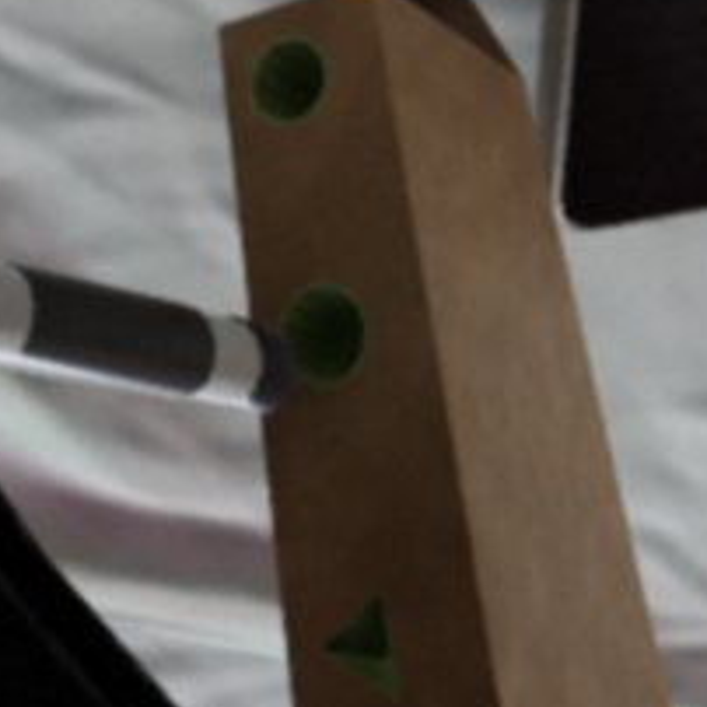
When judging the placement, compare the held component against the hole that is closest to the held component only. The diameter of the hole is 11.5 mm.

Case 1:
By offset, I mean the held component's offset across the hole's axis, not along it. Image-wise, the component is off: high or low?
Low
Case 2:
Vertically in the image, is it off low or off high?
Low
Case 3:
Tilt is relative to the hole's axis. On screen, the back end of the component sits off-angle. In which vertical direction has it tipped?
Down
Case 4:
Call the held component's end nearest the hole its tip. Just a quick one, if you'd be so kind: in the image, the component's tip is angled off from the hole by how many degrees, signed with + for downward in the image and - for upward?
-4°
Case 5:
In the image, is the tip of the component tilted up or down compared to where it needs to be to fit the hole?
up
